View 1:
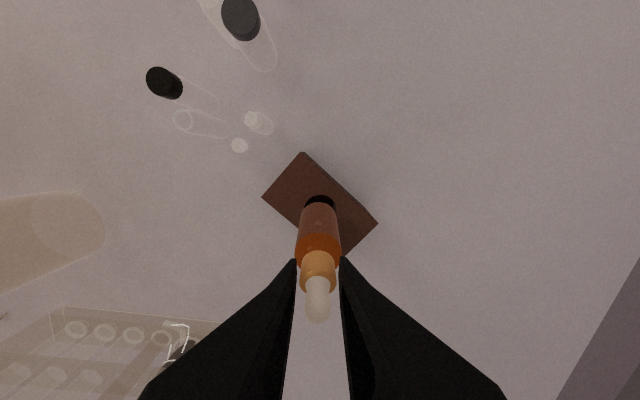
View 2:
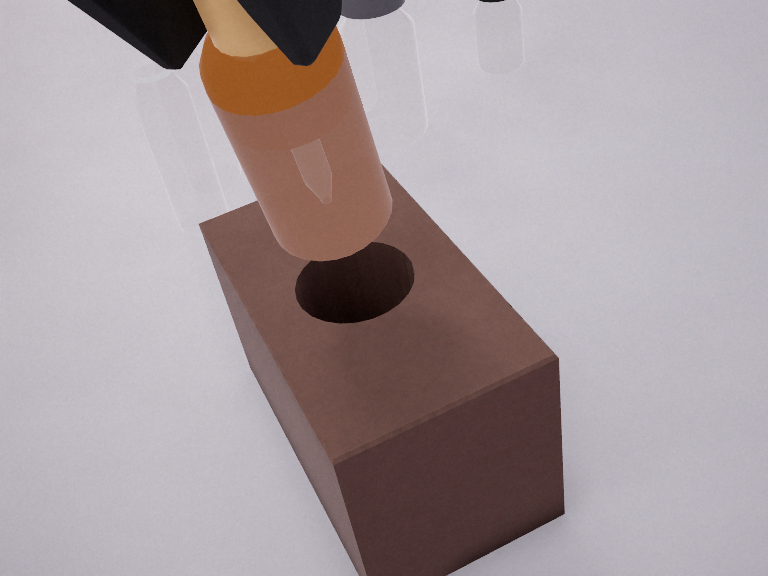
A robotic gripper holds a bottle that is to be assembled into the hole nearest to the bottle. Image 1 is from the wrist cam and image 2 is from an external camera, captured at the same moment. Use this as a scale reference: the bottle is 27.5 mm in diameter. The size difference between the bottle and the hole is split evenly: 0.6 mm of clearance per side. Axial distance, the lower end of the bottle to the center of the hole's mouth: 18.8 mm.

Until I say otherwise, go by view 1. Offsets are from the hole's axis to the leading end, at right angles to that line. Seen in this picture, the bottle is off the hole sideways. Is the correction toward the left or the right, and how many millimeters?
Toward the right, 1.7 mm
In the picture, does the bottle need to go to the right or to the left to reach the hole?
It needs to go to the right.
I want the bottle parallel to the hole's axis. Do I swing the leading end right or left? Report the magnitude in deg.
1 deg left
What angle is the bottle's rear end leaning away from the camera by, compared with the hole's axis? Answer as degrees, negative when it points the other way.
10
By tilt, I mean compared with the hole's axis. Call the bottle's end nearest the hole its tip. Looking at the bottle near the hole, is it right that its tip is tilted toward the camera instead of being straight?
Yes
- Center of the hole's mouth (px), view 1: (320, 210)
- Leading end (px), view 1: (318, 217)
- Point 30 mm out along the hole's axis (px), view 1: (320, 222)
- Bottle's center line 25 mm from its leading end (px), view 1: (318, 235)
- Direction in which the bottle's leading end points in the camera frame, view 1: [0.00, -0.40, 0.92]
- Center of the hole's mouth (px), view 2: (354, 280)
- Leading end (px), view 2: (333, 217)
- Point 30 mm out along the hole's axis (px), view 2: (330, 178)
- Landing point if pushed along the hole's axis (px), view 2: (348, 278)
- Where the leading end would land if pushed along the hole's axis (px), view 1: (318, 210)
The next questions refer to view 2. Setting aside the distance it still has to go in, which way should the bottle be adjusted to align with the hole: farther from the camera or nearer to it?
Nearer
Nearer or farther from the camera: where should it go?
nearer
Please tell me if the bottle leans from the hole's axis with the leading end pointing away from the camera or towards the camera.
Away
